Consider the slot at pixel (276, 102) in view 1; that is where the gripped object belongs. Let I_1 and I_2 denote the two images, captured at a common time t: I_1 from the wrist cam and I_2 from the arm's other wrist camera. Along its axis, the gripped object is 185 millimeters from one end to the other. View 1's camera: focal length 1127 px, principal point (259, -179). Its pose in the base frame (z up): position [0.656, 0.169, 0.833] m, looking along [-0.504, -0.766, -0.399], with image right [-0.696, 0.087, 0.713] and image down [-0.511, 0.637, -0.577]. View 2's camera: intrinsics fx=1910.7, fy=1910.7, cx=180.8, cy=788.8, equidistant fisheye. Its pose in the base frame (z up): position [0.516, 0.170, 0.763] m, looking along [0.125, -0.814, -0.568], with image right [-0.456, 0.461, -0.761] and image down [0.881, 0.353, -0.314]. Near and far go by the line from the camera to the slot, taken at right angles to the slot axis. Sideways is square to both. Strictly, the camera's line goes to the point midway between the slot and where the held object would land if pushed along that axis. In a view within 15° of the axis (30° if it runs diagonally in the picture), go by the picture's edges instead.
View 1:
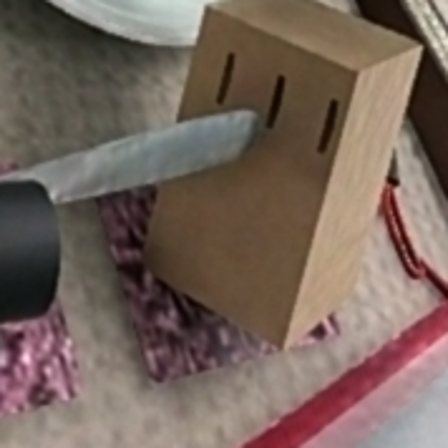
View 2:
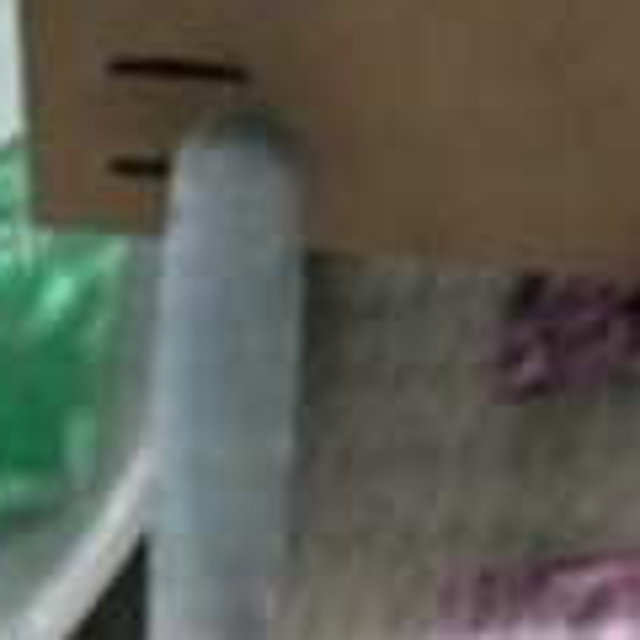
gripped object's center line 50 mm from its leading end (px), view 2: (213, 587)
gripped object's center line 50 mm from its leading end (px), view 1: (108, 168)
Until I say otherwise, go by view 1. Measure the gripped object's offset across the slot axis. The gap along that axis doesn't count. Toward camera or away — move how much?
4.8 mm toward the camera.
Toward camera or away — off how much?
4.8 mm away from the camera.
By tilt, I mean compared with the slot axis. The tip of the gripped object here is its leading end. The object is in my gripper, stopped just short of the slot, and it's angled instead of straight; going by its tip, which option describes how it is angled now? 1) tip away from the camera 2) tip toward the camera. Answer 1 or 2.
2
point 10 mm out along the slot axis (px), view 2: (170, 141)
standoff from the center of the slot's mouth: 4.2 mm
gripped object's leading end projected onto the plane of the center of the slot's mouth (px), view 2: (245, 77)
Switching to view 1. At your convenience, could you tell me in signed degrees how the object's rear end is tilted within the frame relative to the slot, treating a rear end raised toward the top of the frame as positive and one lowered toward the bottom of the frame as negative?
+6°
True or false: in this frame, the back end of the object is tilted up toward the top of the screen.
True
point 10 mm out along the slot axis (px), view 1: (256, 110)
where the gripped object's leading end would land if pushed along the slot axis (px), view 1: (268, 126)
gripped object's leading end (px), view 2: (242, 107)
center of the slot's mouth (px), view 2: (178, 69)
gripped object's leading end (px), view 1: (259, 129)
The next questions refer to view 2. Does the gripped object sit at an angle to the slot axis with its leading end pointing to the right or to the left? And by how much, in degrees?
left, 1°
